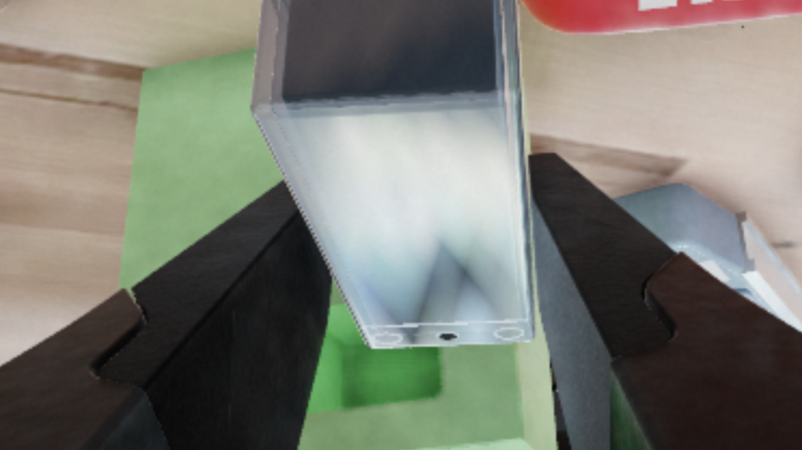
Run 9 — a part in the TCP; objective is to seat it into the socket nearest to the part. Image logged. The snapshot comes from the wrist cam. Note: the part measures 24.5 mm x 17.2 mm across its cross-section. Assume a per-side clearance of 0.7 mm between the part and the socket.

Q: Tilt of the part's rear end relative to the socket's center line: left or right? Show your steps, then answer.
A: Leading end at (450, 292)
50 mm back along its center line: (405, 109)
If it were straight, that would be at (321, 130)
The difference has a component of 80.7 px right
At about 9.12 px/mm, that's 80.7 / 9.12 = 8.8 mm
Its rear end leans asin(8.8 / 50) = 10° that way, so its leading end points left
Answer: Right

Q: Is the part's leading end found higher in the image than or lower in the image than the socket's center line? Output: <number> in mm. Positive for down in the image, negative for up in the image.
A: -1.2

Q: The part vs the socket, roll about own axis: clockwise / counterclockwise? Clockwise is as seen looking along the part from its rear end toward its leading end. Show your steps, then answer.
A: Across its leading end, its midline runs from (368, 296) to (533, 288)
Matched to the socket, that would run from (368, 298) to (533, 286)
So it's rolled about 2° clockwise
Answer: Clockwise

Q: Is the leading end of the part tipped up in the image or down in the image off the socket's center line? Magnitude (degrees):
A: Down, 2 degrees

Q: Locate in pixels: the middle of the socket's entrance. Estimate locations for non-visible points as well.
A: (366, 352)

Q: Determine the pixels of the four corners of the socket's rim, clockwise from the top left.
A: (297, 310), (438, 290), (442, 396), (294, 414)

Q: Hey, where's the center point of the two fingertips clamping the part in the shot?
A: (427, 175)

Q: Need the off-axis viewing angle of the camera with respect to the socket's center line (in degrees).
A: 27 degrees

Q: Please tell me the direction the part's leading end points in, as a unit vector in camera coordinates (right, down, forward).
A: [0.08, 0.48, 0.88]

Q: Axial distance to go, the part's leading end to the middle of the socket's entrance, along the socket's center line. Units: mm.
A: 20.9 mm

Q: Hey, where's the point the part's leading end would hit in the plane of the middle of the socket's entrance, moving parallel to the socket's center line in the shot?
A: (484, 335)

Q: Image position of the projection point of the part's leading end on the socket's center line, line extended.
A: (319, 312)

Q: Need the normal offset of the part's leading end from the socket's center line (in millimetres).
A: 20.6 mm

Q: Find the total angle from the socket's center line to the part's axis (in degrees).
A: 10 degrees
